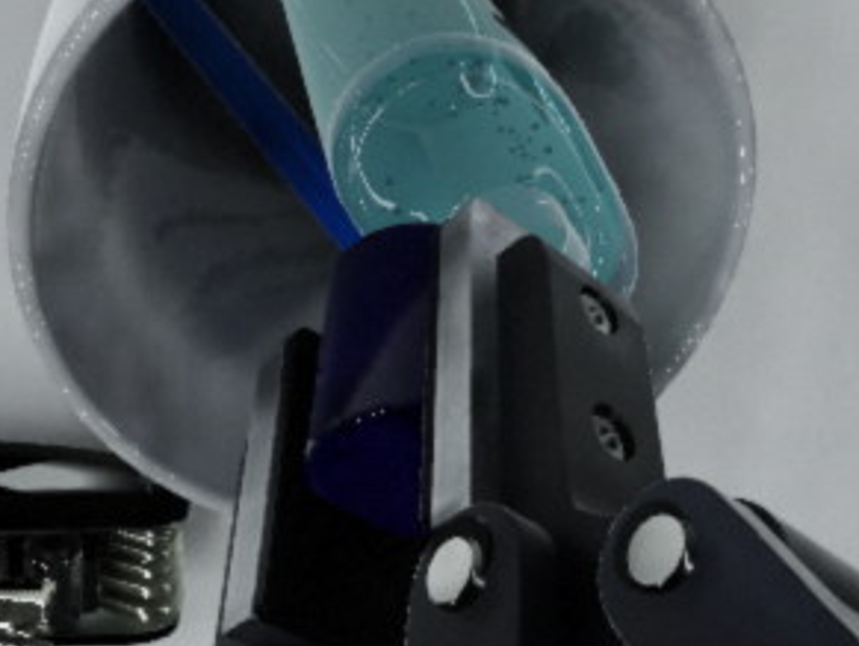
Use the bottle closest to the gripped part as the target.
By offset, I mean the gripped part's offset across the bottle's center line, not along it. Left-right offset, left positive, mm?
11.3 mm

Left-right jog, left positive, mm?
-11.3 mm

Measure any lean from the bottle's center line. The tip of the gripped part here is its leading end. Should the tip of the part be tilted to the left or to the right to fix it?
The tip should be tilted to the left.

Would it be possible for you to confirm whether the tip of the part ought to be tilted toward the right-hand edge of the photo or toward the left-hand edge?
It ought to be tilted toward the left-hand edge.

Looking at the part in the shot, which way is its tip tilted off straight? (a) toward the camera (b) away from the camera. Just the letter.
a

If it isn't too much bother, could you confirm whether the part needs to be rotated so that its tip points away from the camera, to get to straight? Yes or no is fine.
Yes

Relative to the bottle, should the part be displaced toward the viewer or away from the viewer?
Away from the viewer
